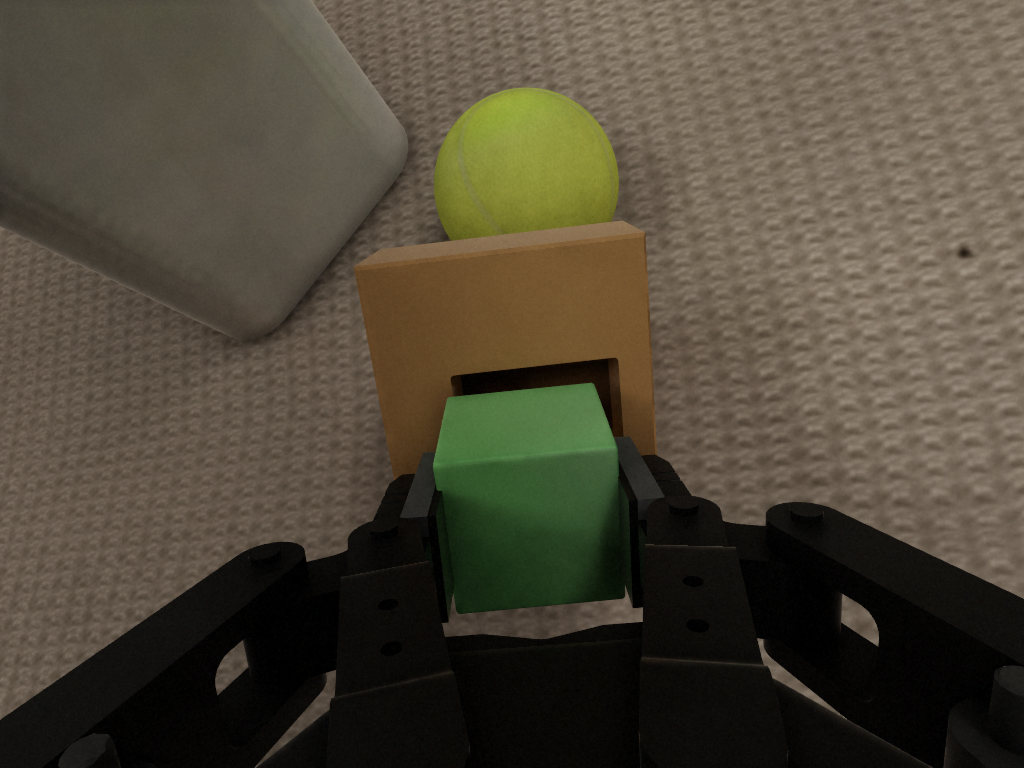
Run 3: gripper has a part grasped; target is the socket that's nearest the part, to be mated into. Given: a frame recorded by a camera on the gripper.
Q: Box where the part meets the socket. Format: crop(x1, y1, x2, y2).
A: crop(330, 280, 650, 600)
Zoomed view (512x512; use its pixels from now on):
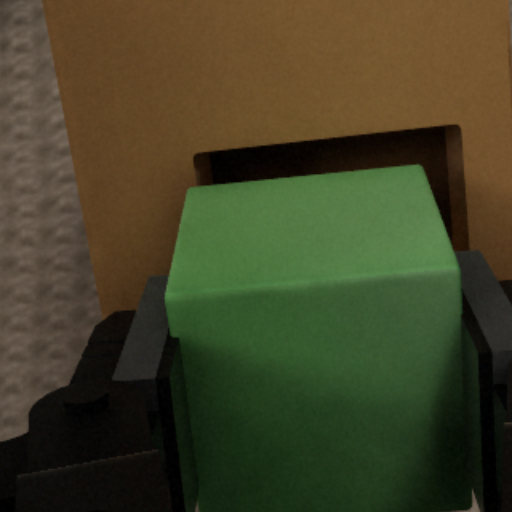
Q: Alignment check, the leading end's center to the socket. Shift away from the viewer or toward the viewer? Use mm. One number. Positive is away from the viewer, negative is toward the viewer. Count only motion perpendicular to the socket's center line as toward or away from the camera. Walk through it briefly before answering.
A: Leading end at (315, 280), socket at (339, 262)
Gap along the axis ≈ 1.4 mm
Pushed straight in, it lands at (315, 276)
Its miss has a component of 12.4 px away from the viewer
Scale that way ≈ 5.8 px/mm
Offset = 12.4 / 5.8 = 2.1 mm
Answer: -2.1
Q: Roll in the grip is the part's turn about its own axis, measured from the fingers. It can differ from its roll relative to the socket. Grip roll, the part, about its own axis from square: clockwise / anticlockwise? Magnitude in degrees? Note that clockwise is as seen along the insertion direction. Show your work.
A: Across its leading end, its midline runs from (202, 291) to (429, 269)
Square in the fingers, that would run from (201, 288) to (429, 271)
So it's rolled about 1° anticlockwise
Answer: 1° anticlockwise
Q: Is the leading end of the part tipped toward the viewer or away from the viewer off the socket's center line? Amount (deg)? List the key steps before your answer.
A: Leading end at (315, 280)
30 mm back along its center line: (323, 383)
If it were straight, that would be at (320, 375)
The difference has a component of 8.2 px away from the viewer
At about 6.77 px/mm, that's 8.2 / 6.77 = 1.2 mm
Its tail end leans asin(1.2 / 30) = 2° that way, so its leading end points toward the viewer
Answer: 2° toward
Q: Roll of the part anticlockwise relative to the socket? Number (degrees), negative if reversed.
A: -1
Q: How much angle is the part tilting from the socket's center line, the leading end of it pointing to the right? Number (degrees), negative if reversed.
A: -1
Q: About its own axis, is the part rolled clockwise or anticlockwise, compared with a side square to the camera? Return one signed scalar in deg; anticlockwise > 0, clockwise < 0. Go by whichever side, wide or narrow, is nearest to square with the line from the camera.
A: 1
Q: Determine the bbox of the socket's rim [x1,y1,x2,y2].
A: [192, 123, 477, 389]
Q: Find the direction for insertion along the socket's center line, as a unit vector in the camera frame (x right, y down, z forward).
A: [0.00, -0.31, 0.95]
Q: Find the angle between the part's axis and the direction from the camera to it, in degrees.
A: 27
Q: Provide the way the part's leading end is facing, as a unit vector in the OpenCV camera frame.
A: [-0.01, -0.35, 0.94]
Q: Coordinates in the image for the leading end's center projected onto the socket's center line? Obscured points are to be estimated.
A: (340, 265)
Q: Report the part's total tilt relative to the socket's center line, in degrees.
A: 2
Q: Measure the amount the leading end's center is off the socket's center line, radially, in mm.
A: 4.6
